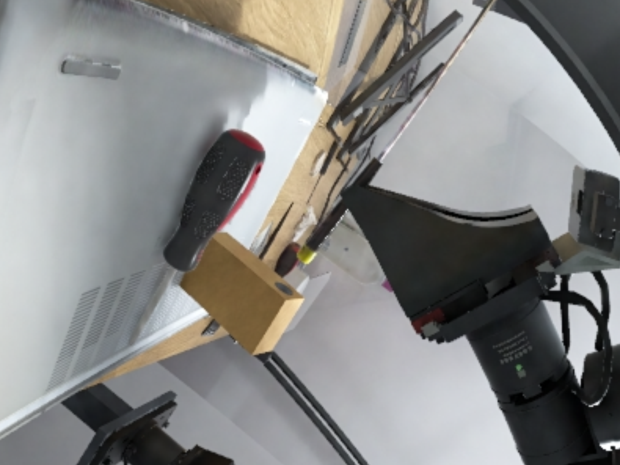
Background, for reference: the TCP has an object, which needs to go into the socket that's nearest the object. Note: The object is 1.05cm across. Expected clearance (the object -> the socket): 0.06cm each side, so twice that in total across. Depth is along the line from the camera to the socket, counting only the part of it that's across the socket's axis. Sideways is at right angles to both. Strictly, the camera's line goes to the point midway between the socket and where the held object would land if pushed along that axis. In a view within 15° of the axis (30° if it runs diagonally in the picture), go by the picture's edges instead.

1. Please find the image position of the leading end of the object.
(302, 259)

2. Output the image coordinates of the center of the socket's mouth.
(284, 288)

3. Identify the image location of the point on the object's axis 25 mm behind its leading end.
(323, 232)

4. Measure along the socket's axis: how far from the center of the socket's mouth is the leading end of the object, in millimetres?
23.6 mm

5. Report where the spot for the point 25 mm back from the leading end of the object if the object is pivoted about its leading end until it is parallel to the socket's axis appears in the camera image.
(319, 228)

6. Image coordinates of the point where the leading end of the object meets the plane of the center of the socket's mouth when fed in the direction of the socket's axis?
(285, 287)

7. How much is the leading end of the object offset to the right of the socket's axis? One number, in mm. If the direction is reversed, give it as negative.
0.5

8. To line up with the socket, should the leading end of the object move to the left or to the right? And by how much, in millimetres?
left, 0.5 mm

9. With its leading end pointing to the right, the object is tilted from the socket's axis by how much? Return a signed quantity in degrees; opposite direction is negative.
-7

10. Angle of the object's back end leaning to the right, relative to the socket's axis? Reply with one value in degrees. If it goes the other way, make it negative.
7

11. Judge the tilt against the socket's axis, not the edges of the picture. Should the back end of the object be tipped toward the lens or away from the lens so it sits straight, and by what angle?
Away from the lens, 5°

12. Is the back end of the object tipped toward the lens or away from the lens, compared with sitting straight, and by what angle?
Toward the lens, 5°

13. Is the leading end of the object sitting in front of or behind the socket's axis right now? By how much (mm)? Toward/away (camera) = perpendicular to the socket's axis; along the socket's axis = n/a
Unclear from this view: somewhere between 2.0 mm in front and 12.0 mm behind. I'd look again from closer, or from another side.
